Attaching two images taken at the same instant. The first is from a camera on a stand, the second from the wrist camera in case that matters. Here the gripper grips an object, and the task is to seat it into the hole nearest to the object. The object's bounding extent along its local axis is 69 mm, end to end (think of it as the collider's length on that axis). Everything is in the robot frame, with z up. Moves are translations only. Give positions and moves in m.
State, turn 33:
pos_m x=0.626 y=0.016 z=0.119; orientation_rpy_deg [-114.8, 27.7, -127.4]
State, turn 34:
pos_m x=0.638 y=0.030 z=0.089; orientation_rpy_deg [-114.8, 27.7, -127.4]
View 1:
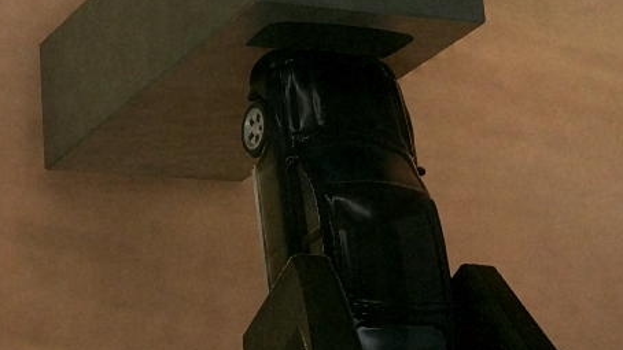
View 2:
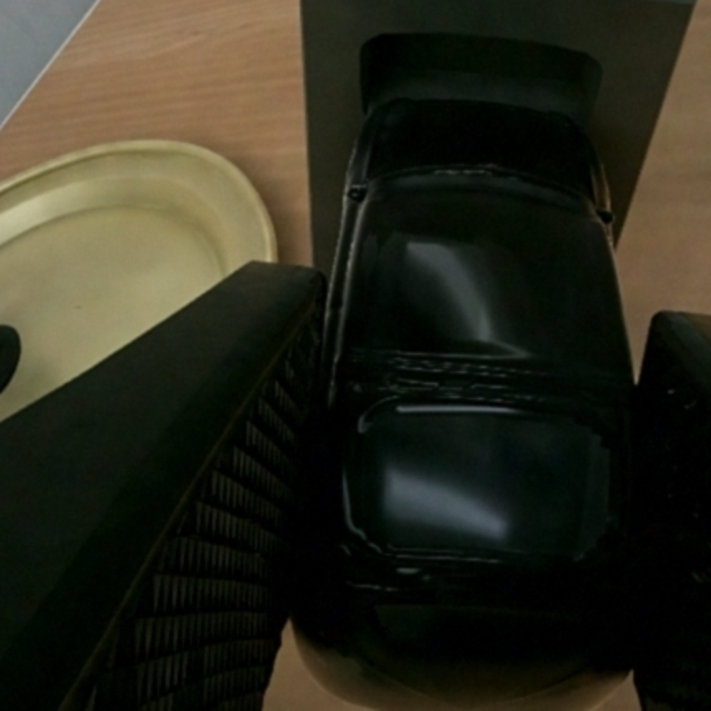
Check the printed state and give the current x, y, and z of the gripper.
x=0.638 y=0.030 z=0.089
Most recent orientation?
[-114.8, 27.7, -127.4]
